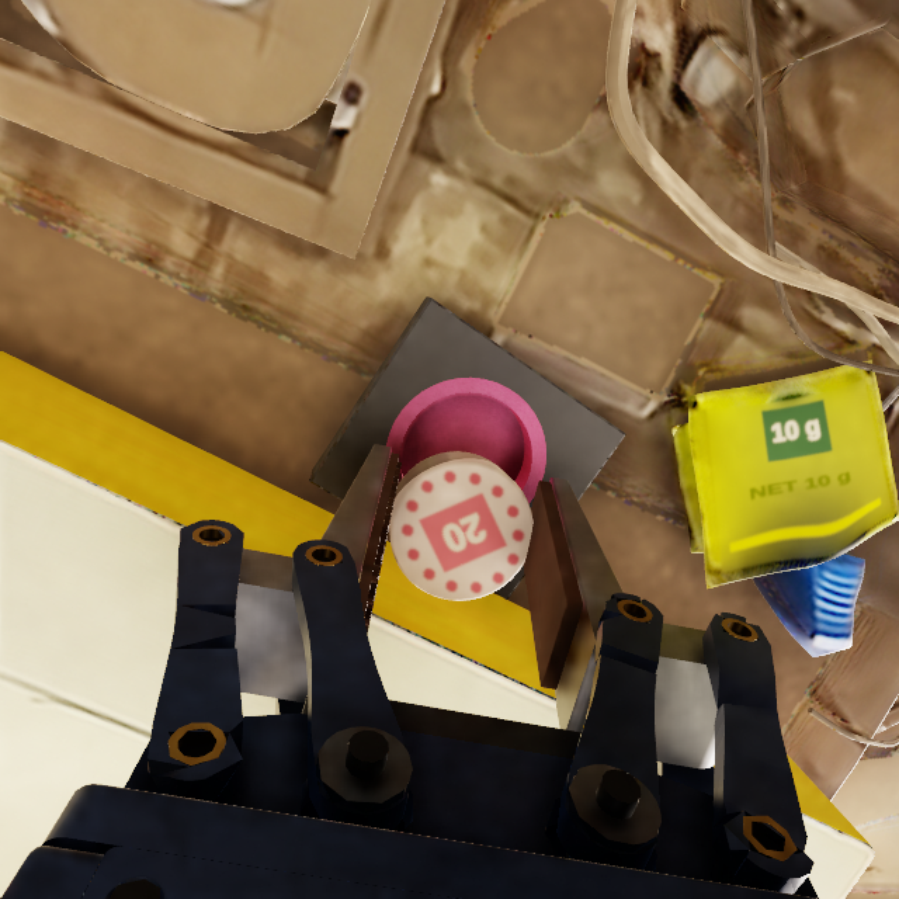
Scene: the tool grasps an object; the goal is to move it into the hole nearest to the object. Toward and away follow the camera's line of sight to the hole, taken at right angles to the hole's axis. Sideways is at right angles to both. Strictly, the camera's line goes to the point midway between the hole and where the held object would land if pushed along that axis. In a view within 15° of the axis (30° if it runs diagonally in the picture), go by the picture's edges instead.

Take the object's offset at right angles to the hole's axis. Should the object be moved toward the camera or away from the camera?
toward the camera
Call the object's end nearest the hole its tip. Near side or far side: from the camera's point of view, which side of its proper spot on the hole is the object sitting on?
Far side
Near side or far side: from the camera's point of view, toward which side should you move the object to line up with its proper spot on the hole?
Near side
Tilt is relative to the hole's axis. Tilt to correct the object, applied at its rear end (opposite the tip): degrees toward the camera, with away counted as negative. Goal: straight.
-3°
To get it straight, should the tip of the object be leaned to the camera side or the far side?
Lean it 3° to the camera side.
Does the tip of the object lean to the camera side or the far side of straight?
It leans to the far side, by 3°.
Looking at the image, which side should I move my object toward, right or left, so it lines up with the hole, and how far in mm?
Right, 9.6 mm
